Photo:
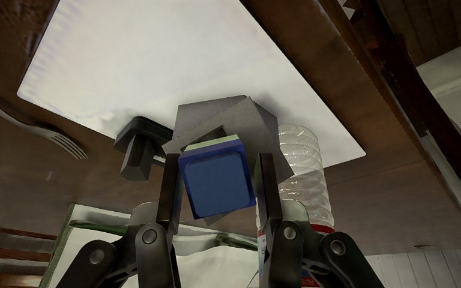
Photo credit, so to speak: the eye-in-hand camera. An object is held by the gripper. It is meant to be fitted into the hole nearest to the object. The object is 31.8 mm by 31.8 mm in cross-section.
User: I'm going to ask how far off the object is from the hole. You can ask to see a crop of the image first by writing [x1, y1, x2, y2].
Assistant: [140, 110, 290, 260]
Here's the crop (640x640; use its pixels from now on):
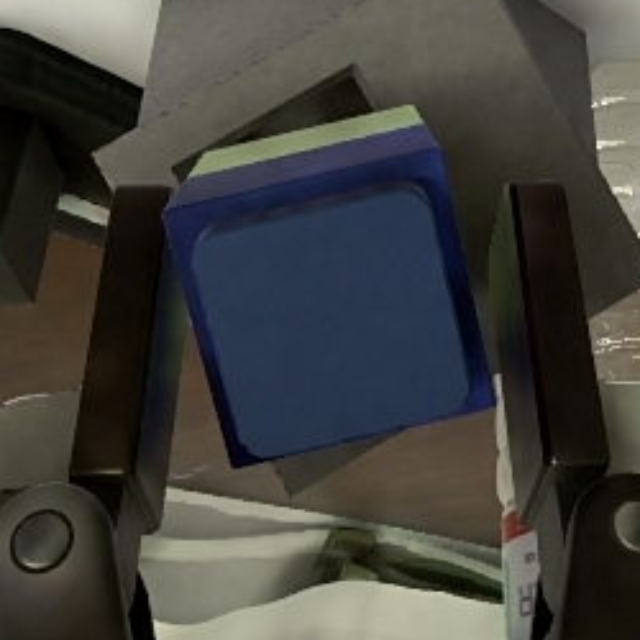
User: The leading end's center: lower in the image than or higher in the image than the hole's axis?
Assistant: lower
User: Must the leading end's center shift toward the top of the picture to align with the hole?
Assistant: yes
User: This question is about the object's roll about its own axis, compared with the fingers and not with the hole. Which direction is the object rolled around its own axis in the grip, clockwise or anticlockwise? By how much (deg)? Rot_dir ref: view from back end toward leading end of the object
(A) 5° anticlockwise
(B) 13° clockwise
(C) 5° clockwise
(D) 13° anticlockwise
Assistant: D
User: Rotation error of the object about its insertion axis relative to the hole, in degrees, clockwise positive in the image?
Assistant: +17
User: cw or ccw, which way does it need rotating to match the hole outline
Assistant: ccw
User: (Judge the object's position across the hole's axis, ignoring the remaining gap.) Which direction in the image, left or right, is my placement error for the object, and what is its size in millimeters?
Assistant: Right, 2.6 mm
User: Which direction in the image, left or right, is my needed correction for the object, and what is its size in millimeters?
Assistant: Left, 2.6 mm
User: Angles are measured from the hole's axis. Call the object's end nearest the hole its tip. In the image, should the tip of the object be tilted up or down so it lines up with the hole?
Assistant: down
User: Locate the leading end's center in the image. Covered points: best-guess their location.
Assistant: [333, 229]
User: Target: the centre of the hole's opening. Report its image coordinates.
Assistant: [316, 206]
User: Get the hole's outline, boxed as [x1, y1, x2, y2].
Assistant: [170, 61, 461, 352]
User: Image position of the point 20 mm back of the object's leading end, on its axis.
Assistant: [333, 266]
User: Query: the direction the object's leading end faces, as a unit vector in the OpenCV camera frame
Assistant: [-0.05, -0.17, 0.98]
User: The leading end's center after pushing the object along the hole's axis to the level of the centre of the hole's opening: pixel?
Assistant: [333, 226]
